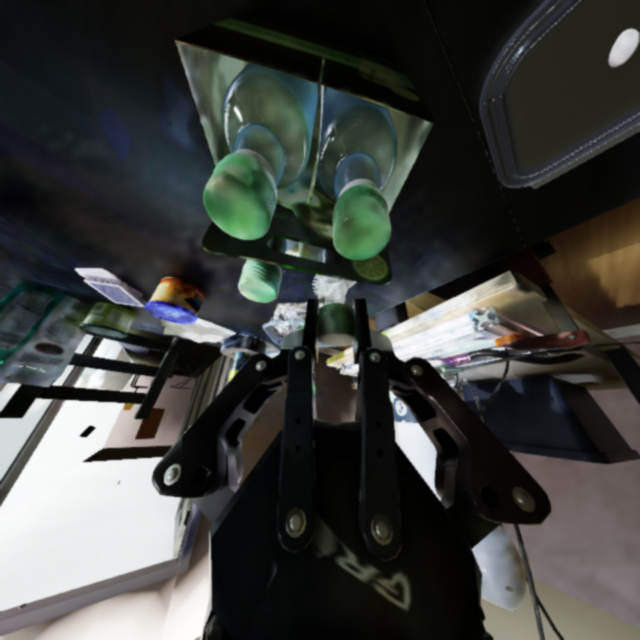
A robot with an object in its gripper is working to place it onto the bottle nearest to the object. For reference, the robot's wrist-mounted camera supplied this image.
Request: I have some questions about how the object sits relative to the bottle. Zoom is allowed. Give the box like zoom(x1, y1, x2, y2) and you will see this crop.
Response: zoom(290, 250, 390, 350)
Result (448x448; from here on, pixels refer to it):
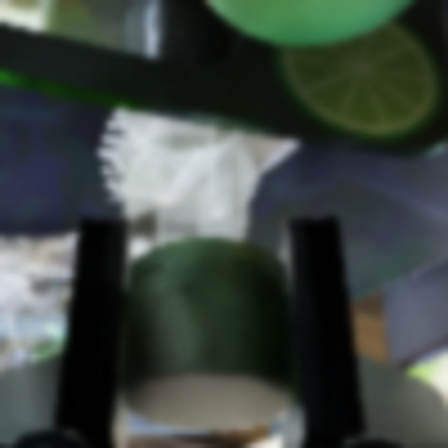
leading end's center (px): [207, 280]
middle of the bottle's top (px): [183, 234]
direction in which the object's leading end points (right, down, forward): [0.05, -0.89, 0.46]
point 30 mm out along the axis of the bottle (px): [179, 411]
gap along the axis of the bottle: 9.4 mm
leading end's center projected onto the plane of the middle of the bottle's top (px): [207, 229]

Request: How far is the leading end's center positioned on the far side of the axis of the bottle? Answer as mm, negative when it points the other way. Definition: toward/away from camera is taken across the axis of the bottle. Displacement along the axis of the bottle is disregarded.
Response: -1.7

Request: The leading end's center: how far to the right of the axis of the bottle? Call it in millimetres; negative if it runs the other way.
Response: 3.8
